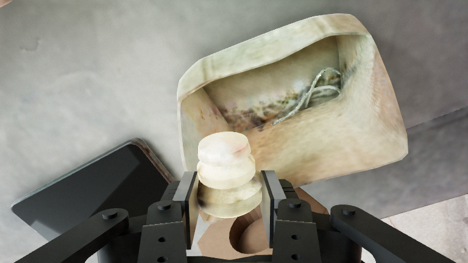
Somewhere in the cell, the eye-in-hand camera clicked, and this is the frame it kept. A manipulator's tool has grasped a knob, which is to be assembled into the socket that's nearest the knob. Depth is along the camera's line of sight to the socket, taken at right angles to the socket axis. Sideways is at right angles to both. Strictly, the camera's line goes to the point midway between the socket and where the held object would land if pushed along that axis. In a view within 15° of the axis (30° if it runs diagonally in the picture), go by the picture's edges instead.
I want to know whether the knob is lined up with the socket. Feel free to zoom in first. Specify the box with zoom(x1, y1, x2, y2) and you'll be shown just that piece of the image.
zoom(120, 23, 360, 263)
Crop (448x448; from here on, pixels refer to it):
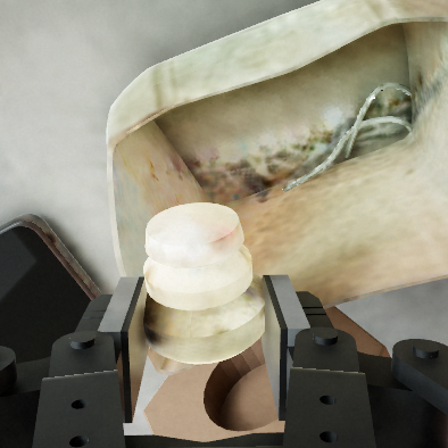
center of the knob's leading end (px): (206, 331)
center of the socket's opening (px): (255, 380)
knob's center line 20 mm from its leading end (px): (198, 271)
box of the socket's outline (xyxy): [203, 336, 309, 430]
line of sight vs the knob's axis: 52.5°
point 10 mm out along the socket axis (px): (243, 361)
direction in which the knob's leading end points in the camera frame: [0.10, 0.90, 0.42]
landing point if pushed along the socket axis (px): (269, 427)
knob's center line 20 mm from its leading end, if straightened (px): (172, 279)

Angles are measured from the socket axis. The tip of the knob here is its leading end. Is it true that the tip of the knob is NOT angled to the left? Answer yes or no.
no

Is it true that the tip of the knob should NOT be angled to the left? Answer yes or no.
yes

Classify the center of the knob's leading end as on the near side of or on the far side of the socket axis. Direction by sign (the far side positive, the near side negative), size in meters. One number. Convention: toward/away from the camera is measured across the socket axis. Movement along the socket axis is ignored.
-0.0213

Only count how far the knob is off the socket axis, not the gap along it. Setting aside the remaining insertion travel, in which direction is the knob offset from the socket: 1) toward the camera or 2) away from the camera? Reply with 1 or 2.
1
